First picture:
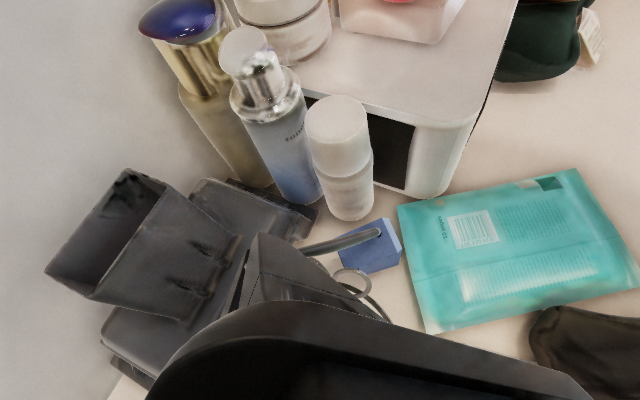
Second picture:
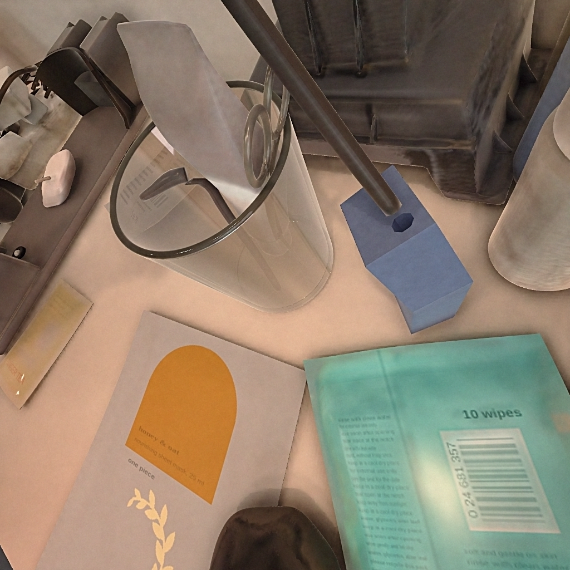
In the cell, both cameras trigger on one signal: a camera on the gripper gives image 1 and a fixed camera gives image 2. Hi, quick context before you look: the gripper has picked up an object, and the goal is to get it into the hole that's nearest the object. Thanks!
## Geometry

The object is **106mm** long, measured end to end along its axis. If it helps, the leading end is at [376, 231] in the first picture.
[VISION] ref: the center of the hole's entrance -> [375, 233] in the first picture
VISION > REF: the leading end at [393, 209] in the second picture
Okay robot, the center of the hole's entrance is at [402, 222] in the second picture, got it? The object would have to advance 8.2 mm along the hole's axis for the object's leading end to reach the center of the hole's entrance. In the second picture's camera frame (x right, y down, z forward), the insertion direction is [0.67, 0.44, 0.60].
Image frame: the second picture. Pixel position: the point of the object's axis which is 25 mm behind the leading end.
[341, 135]

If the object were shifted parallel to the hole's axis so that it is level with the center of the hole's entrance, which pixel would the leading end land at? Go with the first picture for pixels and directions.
[378, 231]

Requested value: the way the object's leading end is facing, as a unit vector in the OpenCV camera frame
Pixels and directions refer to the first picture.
[0.49, -0.01, 0.87]

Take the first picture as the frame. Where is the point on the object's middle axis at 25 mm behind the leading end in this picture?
[359, 236]

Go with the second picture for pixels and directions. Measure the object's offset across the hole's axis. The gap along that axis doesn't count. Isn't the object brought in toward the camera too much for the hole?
Yes

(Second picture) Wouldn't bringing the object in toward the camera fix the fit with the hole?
No

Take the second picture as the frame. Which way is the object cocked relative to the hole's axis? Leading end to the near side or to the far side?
near side

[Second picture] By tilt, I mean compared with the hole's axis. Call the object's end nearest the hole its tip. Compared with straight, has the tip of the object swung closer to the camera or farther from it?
closer

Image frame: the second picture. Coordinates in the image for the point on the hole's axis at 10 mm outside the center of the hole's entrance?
[387, 202]

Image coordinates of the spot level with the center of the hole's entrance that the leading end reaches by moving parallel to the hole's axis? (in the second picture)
[405, 225]

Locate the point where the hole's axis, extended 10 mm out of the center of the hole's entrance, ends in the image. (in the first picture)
[373, 233]
